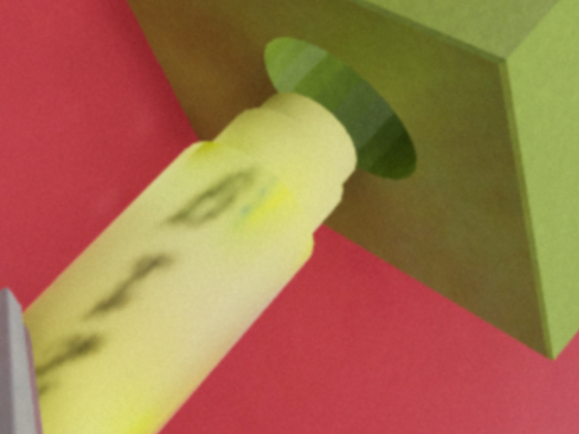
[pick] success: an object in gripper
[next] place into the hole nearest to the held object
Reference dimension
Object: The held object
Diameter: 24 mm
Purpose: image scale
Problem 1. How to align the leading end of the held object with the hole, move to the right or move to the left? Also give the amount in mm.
0.4 mm right
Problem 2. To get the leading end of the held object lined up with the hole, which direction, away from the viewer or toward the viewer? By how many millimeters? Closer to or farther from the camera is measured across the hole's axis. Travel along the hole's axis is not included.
10.3 mm toward
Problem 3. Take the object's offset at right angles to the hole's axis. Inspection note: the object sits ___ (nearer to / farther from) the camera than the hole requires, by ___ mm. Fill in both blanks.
Farther from, 10.3 mm
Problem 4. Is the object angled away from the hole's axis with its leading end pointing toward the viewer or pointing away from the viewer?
Away
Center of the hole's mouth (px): (338,110)
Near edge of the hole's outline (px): (366,80)
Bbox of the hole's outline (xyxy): [264, 37, 416, 179]
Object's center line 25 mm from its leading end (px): (209,244)
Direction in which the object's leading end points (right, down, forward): [0.63, -0.64, 0.44]
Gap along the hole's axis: 2.3 mm
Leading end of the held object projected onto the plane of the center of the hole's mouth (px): (318,127)
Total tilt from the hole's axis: 14 deg
